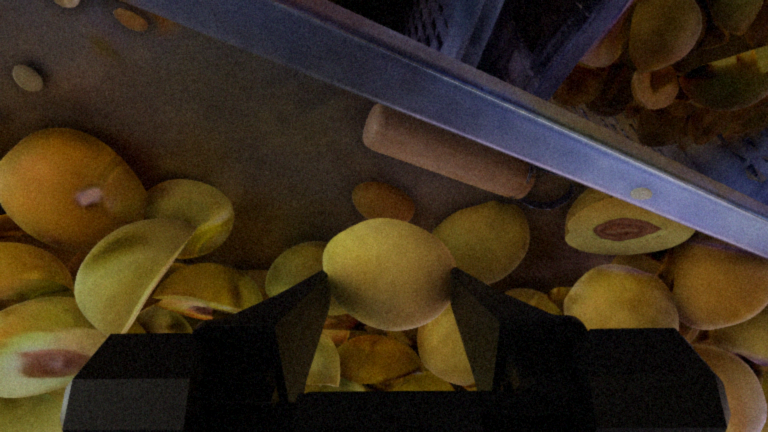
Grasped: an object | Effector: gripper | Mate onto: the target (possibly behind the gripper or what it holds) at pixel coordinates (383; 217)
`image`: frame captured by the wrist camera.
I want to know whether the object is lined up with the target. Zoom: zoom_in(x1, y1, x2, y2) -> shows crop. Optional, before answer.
zoom_in(310, 170, 520, 380)
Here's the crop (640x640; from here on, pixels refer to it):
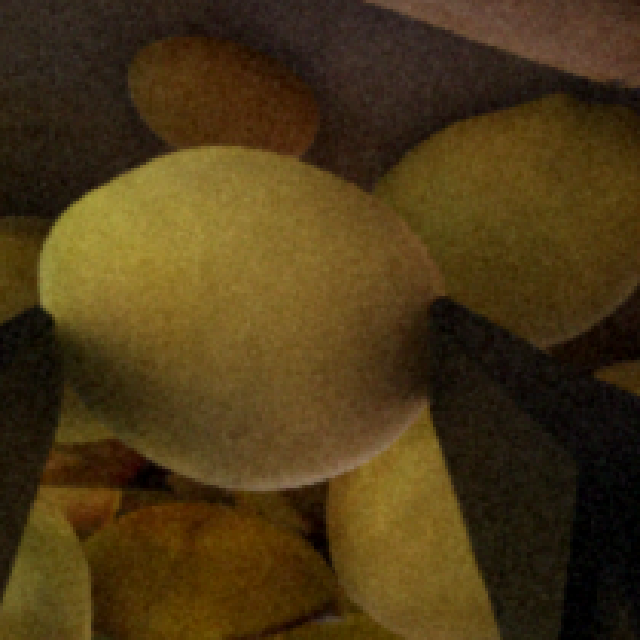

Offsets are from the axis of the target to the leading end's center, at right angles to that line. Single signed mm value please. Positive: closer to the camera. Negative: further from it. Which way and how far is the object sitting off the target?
5.5

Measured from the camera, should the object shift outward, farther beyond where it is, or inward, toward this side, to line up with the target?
Outward

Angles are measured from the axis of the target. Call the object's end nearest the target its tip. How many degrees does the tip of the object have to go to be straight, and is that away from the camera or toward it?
11°, toward the camera

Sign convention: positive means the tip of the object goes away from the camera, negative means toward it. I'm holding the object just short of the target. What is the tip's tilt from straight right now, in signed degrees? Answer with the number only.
11

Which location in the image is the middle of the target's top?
(224, 144)

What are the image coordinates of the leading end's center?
(245, 305)

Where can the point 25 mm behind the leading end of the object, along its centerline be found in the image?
(249, 416)

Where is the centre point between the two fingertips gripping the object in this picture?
(245, 317)

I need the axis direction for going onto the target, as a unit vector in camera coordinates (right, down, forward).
[-0.02, -0.71, 0.71]

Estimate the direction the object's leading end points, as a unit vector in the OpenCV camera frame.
[-0.01, -0.57, 0.82]

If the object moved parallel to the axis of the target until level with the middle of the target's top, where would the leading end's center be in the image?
(237, 123)

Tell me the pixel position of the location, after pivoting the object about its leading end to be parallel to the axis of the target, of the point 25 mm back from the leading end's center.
(250, 436)
